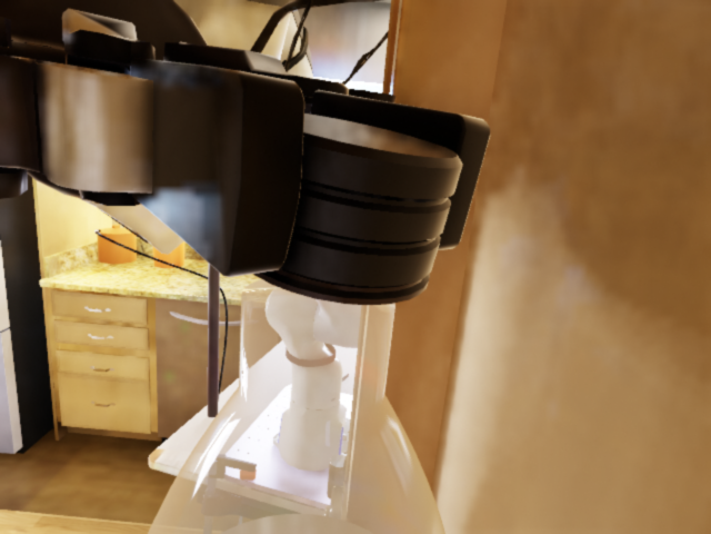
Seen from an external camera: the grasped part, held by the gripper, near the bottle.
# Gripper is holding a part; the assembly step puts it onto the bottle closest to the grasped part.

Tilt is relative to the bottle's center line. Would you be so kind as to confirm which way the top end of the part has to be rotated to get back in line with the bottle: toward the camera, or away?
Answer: Away

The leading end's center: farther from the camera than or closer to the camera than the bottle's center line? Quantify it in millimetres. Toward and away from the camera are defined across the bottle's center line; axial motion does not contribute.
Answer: closer, 4 mm

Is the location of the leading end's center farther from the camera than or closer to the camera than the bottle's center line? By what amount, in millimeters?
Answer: closer, 4 mm

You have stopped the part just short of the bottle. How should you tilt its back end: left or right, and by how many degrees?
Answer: Left, 6°

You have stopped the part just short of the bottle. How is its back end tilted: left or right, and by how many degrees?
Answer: Right, 6°
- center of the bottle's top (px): [319, 295]
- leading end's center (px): [332, 257]
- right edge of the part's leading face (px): [426, 274]
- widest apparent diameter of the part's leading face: 199 px
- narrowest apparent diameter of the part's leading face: 75 px
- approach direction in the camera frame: [-0.09, 0.96, 0.25]
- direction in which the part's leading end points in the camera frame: [-0.20, 0.90, 0.38]
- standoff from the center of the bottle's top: 7 mm
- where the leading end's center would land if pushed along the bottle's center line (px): [328, 304]
